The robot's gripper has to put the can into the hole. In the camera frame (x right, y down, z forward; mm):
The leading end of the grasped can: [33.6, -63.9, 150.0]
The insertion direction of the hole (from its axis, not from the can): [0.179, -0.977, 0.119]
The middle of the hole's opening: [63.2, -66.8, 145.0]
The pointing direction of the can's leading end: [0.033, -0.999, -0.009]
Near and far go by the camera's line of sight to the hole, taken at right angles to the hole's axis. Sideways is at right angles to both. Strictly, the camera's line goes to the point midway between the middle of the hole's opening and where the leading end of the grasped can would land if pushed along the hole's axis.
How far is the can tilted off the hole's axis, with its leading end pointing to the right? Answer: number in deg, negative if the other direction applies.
-6
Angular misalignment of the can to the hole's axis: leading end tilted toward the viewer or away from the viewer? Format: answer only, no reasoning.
Toward
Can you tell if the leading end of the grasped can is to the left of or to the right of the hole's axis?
Left
